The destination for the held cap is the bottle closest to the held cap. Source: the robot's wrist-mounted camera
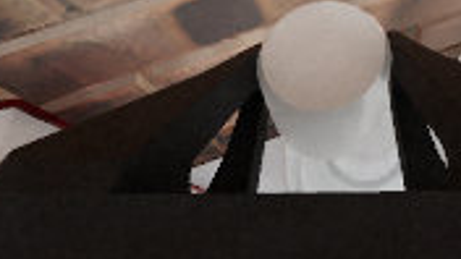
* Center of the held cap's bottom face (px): (328, 100)
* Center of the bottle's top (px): (364, 118)
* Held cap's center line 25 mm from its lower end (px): (323, 59)
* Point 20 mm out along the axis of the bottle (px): (363, 98)

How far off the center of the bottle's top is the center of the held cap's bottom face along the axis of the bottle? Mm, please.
Unclear from this far: about 9 to 24 mm. A closer look would settle it.
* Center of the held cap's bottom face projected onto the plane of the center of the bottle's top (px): (333, 120)

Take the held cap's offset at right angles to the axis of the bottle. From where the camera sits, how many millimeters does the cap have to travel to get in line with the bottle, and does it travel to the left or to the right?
11.1 mm, to the right

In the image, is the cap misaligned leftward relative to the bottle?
Yes

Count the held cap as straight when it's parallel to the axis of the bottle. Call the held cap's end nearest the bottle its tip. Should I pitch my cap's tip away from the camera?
Yes.

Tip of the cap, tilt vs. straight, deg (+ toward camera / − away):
4.4°
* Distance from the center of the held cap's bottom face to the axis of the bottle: 11.2 mm
